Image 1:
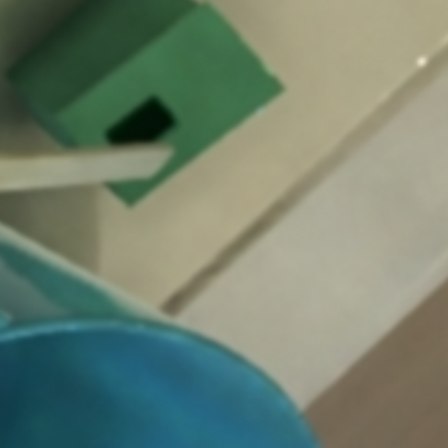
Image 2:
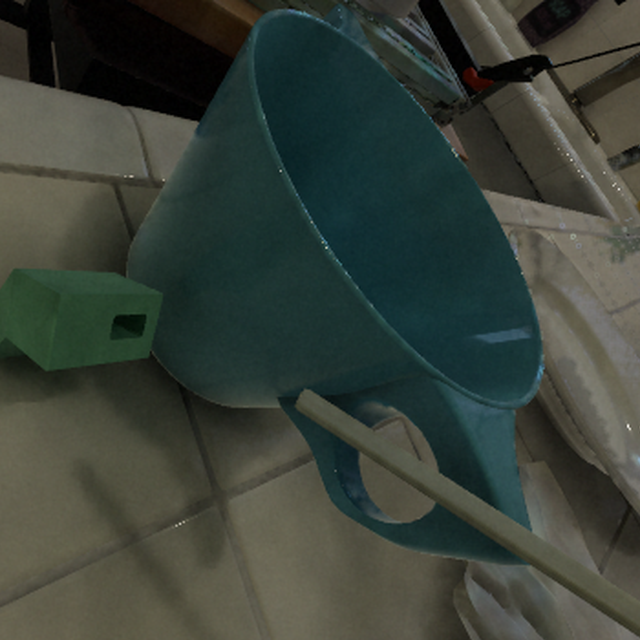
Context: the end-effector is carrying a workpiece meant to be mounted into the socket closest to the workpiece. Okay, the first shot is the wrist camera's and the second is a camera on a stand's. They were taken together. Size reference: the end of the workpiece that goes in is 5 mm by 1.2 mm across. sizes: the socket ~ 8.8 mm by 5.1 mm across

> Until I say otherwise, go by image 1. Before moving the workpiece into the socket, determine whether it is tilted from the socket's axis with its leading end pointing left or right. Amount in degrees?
27° right
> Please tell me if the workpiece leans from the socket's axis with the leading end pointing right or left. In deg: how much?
27° right
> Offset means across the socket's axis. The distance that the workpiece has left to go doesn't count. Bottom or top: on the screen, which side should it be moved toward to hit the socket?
top
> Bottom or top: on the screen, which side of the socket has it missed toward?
bottom
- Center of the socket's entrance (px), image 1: [142, 129]
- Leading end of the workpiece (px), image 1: [160, 159]
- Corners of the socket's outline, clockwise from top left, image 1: [101, 133], [155, 92], [182, 124], [128, 165]
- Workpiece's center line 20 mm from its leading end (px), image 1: [81, 164]
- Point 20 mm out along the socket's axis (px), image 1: [149, 131]
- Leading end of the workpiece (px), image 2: [299, 397]
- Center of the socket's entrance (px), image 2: [128, 326]
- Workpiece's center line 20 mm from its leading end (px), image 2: [447, 494]
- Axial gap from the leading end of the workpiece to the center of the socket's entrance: 34.5 mm
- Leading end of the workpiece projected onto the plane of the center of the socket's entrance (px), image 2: [137, 314]
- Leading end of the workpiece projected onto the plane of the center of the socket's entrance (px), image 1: [145, 151]
